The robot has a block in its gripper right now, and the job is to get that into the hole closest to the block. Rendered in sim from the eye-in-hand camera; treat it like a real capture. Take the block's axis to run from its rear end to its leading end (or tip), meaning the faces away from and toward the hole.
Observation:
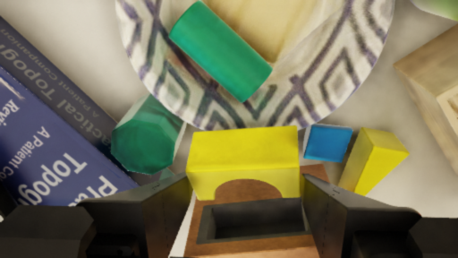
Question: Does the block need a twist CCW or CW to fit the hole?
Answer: It needs a 5° twist CCW.
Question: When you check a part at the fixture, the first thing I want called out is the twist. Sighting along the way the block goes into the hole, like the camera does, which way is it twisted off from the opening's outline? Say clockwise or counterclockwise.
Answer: clockwise
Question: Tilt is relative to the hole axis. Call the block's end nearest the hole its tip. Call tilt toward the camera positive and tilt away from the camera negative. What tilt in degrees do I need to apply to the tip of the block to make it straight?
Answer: +21°
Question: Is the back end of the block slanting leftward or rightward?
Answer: It slants leftward.
